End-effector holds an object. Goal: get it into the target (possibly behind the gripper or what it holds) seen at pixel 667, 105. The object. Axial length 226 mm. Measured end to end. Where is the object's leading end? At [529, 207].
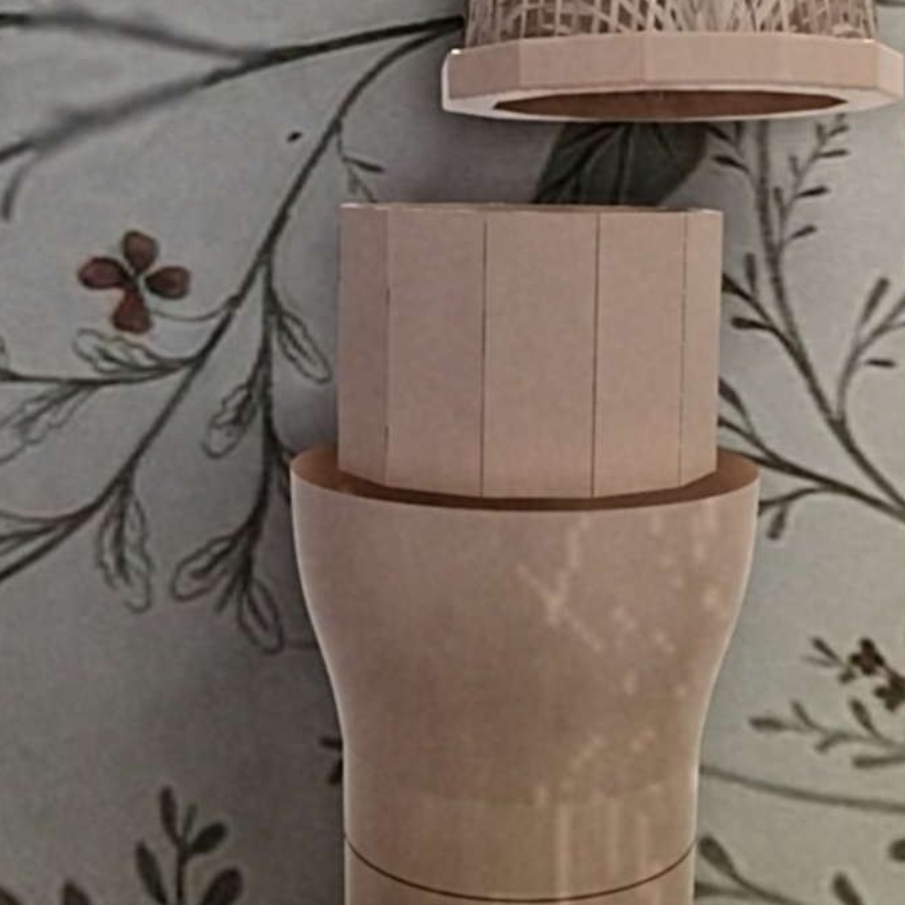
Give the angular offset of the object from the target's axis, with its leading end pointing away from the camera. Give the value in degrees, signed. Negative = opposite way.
-2
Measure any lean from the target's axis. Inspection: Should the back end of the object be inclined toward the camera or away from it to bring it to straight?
The back end should be inclined 2° toward the camera.
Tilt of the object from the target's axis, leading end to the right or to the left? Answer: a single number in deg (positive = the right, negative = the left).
1
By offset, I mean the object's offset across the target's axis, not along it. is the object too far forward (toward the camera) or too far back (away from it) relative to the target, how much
too far forward, 25 mm
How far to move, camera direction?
25 mm away from the camera.
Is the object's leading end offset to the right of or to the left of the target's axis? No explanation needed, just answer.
Left
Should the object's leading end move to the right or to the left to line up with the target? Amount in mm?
Right, 14 mm
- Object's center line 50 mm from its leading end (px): [521, 713]
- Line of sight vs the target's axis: 85°
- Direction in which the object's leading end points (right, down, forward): [0.02, -1.00, -0.09]
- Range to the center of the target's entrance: 18.0 cm
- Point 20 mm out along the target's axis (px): [668, 284]
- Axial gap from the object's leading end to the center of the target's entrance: 12 mm
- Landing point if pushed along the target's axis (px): [528, 84]
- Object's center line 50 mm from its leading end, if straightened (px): [532, 719]
